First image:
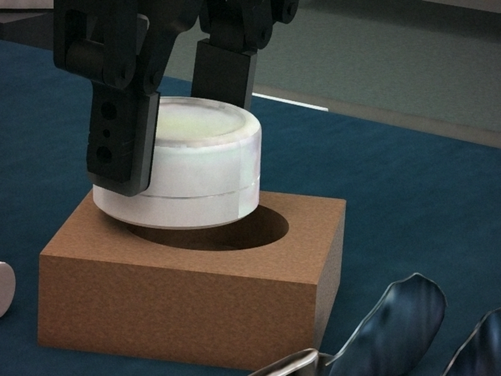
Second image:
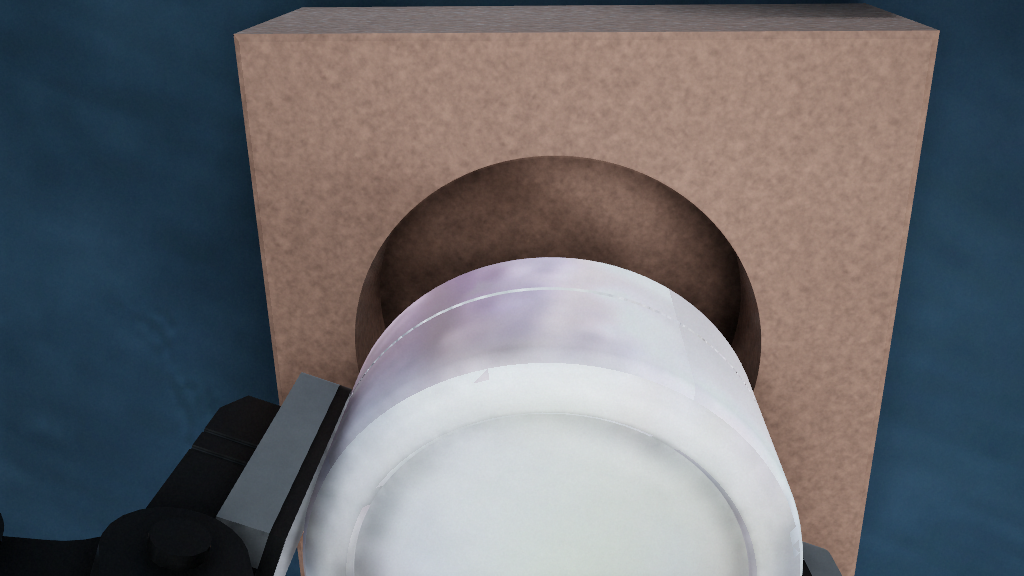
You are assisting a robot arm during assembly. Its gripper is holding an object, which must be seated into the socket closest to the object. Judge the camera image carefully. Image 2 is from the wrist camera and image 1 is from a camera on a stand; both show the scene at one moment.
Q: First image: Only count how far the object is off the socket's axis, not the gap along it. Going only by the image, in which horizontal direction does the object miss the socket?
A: Leftward
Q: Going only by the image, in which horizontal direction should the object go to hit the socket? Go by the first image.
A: Rightward
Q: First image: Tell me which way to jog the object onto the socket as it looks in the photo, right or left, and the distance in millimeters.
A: Right, 11 millimeters
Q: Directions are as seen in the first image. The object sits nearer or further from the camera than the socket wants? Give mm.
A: Further, 2 mm.
